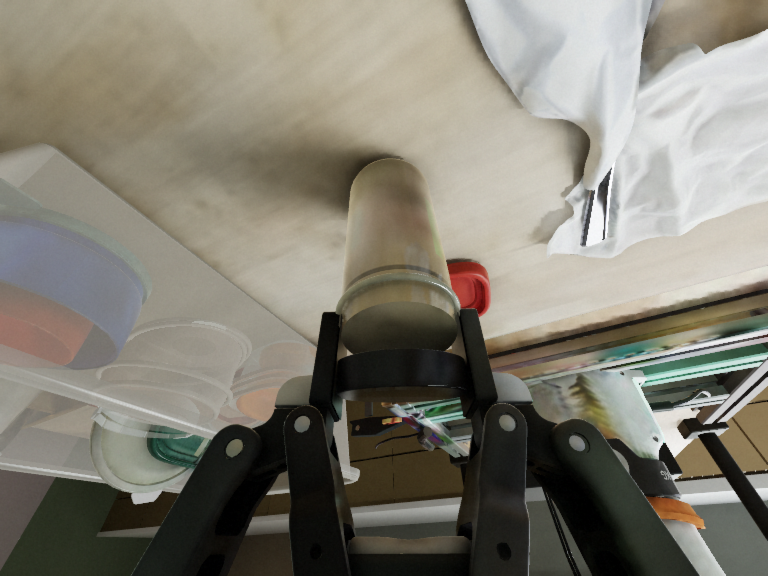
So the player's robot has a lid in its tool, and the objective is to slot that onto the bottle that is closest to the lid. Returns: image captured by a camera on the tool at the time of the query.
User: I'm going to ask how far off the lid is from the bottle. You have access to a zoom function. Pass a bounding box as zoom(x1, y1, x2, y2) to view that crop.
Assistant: zoom(260, 240, 490, 470)
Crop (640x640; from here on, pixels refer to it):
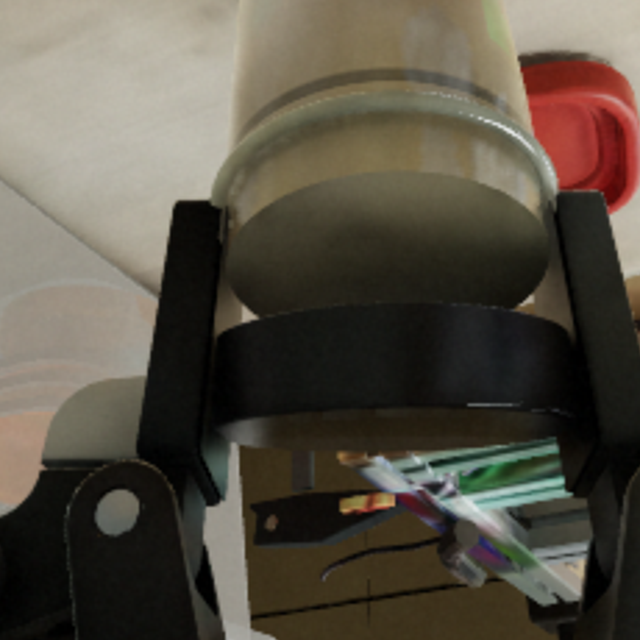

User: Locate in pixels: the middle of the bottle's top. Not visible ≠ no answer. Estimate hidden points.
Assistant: (387, 271)

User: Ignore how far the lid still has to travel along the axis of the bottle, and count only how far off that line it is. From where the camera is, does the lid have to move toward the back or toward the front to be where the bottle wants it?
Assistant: front

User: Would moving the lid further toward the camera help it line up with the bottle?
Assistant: Yes

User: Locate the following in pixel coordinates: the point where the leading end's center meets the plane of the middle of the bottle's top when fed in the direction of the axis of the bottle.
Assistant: (386, 301)

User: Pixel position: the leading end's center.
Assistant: (389, 348)

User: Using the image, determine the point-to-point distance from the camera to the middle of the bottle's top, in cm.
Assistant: 11.8 cm

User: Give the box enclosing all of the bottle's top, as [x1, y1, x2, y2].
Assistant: [227, 170, 548, 347]

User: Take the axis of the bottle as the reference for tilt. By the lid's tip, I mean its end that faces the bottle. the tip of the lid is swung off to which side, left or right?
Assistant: right

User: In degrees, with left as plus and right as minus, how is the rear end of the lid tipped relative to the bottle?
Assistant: +2°

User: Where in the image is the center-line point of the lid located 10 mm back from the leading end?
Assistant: (392, 422)

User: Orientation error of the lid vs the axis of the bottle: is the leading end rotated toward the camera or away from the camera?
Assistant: Toward

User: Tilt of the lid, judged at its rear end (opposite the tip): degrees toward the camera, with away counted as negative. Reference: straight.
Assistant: -15°

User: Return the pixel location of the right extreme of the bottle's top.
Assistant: (550, 261)

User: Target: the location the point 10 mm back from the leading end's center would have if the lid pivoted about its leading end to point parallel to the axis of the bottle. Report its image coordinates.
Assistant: (393, 417)

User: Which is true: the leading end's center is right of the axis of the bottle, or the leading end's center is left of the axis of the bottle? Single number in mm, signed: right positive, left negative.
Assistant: 0

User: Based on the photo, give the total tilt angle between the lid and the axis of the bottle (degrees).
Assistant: 15
